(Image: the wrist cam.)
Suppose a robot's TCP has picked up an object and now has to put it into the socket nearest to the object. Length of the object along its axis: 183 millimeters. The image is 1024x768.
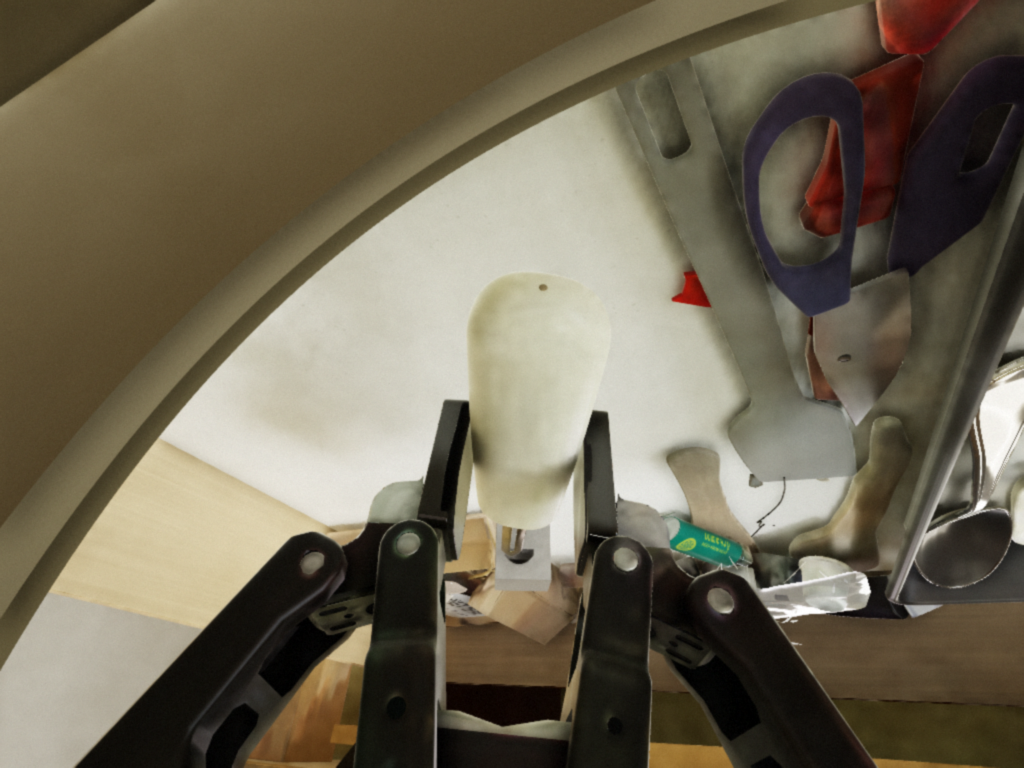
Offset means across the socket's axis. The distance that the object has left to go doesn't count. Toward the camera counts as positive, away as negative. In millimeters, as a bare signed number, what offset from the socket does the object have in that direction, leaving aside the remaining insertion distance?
3
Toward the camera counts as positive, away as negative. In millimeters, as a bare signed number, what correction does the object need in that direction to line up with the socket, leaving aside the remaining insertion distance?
-3
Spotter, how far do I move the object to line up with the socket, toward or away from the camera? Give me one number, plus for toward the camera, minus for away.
-3 mm
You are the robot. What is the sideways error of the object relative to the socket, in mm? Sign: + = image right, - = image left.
-4 mm
